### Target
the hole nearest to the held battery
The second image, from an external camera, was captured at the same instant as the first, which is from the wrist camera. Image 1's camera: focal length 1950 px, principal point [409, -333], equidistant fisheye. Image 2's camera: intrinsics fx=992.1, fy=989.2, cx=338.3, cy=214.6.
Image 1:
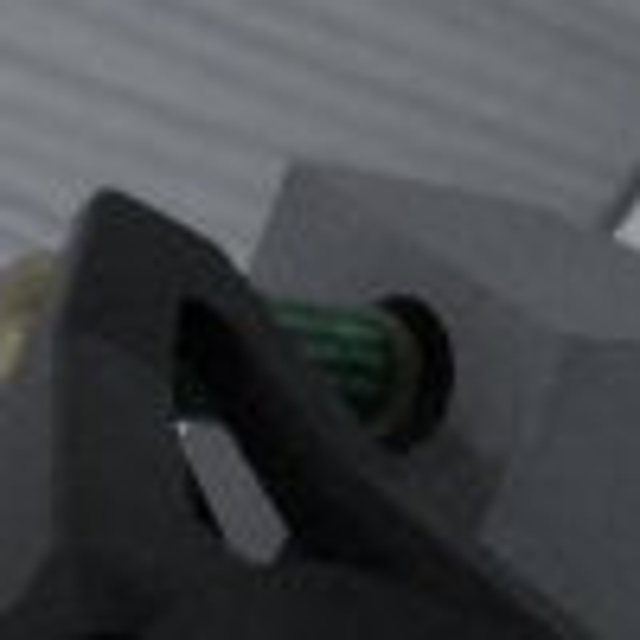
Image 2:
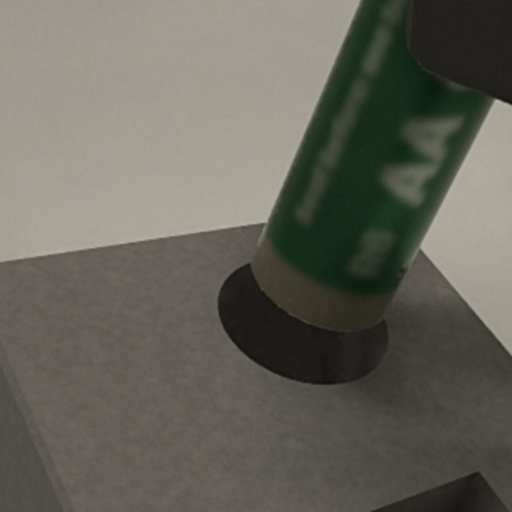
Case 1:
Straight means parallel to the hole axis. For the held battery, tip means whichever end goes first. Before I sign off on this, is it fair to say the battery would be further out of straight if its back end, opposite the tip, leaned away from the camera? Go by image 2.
Yes
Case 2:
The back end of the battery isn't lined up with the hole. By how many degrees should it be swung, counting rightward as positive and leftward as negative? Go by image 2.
-3°
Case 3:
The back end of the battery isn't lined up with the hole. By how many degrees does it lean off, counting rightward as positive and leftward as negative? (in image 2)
+3°
